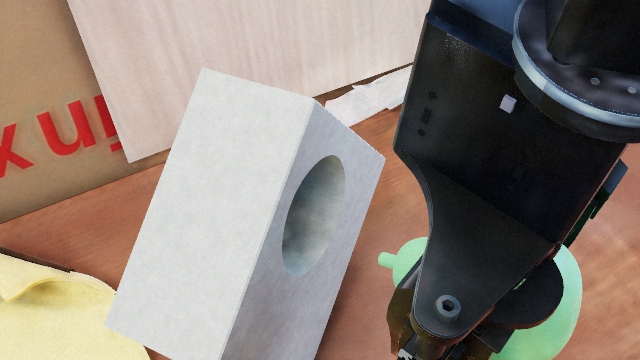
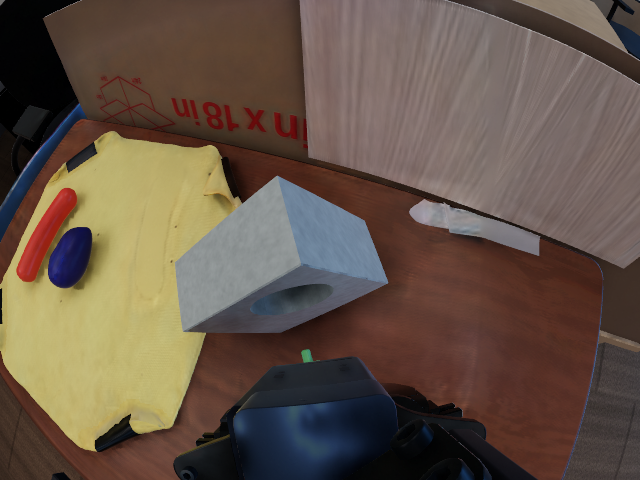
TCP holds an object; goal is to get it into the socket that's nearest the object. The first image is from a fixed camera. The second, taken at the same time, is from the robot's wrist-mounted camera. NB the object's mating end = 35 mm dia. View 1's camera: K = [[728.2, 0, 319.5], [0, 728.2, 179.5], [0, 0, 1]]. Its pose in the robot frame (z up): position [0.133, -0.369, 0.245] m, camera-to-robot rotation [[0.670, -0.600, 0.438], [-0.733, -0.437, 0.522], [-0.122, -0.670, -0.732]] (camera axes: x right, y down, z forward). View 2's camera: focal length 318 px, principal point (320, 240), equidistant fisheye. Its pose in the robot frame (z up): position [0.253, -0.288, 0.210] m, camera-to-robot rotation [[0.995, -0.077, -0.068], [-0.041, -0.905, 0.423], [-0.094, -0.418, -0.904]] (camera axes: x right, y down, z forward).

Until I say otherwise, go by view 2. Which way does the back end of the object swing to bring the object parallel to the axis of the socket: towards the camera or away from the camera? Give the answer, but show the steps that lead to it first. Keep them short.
If it were straight, the object would be seen about 83° from end-on
It's seen about 77° from end-on
Its back end leans 83 - 77 = 6° towards the camera, so its leading end points away from the camera
Answer: away
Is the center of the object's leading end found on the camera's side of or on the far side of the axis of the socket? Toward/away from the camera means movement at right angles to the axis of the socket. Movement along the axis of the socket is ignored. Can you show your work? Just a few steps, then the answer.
View 2: leading end at (305, 350), socket at (292, 301)
View 1: leading end at (379, 258), socket at (315, 216)
Let g be the gap along the axis, d the offset away from view 2's camera, and s the offset to the right in view 2
s ≈ -0.2 mm
In view 2 it looks 24.3 mm out along the axis: 0.96 g + 0.28 d = 24.3
In view 1 it looks 5.7 mm across the axis (down is positive): 0.64 d - 0.77 s = 5.7
Solving: g = 22.8 mm, d = 8.7 mm
Answer: far side
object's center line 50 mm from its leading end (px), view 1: (537, 304)
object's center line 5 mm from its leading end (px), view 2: (307, 359)
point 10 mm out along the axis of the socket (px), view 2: (297, 321)
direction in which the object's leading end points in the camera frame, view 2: [-0.27, -0.81, 0.52]
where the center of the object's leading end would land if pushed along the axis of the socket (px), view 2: (293, 306)
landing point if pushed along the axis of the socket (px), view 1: (317, 235)
